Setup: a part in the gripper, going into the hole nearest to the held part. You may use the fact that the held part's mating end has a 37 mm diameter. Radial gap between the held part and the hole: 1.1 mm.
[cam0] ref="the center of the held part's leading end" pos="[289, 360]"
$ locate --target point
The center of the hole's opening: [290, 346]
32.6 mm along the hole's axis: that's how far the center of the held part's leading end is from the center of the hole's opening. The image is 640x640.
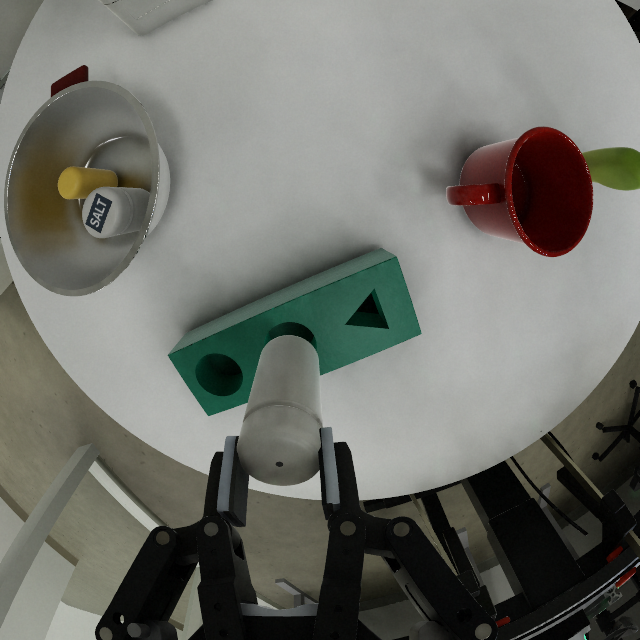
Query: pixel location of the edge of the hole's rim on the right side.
[316, 349]
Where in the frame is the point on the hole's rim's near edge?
[292, 322]
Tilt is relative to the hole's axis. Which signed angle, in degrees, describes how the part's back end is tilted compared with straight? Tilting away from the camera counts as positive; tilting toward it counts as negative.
+2°
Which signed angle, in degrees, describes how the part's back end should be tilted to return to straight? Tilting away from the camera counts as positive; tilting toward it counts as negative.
-2°
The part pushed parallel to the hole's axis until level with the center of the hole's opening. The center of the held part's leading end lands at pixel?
[291, 339]
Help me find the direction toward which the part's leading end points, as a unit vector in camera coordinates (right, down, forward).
[-0.03, -0.38, 0.92]
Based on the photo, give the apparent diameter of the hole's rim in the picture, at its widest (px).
53 px
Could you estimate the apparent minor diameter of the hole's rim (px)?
48 px
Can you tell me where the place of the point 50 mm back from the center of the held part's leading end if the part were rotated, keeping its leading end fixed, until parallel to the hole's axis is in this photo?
[286, 406]
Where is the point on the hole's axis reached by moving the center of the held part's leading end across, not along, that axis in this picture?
[288, 368]
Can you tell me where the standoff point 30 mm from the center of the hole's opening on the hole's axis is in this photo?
[288, 366]
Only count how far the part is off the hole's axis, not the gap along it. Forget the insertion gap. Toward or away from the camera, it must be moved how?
Away from the camera
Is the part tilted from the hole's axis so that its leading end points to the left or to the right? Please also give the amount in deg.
right, 1 deg
